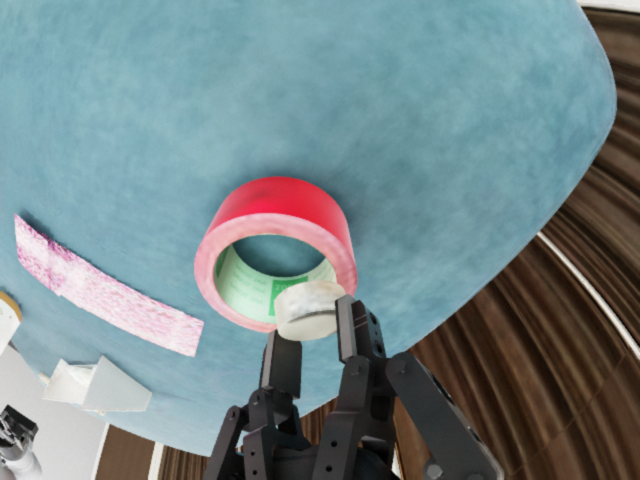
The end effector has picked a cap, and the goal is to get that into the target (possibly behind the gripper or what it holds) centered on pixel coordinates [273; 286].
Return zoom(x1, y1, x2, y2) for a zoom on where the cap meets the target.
zoom(110, 50, 460, 400)
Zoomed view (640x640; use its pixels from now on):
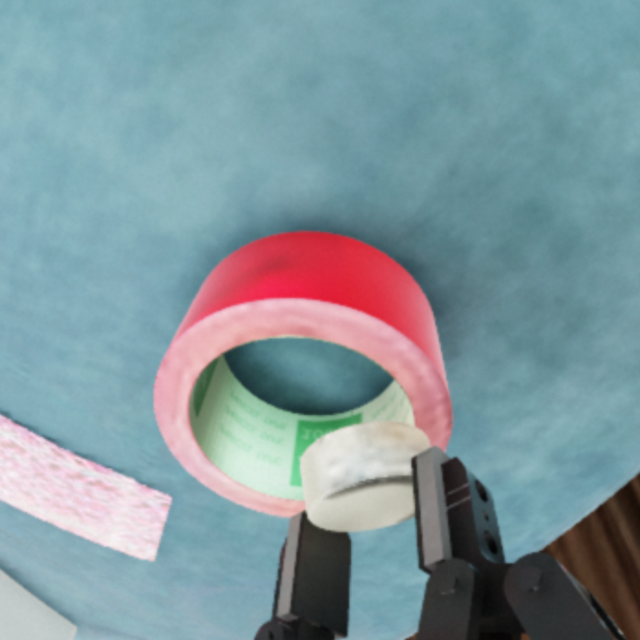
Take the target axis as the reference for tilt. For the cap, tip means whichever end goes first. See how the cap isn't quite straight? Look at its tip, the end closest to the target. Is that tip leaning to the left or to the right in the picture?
Left
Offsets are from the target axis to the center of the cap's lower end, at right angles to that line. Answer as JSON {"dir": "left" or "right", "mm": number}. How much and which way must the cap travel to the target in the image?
{"dir": "left", "mm": 21.1}
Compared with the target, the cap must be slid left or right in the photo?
Left
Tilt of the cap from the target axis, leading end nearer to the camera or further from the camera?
Nearer
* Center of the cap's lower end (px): (364, 454)
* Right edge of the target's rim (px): (414, 439)
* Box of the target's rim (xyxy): [187, 336, 415, 502]
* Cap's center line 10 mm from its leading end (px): (370, 483)
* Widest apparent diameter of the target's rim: 229 px
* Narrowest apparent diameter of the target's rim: 163 px
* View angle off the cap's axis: 63 degrees
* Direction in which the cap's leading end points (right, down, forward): [-0.20, -0.76, 0.62]
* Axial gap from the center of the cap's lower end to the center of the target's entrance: 10.1 mm
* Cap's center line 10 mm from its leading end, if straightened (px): (364, 479)
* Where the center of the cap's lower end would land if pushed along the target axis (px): (364, 431)
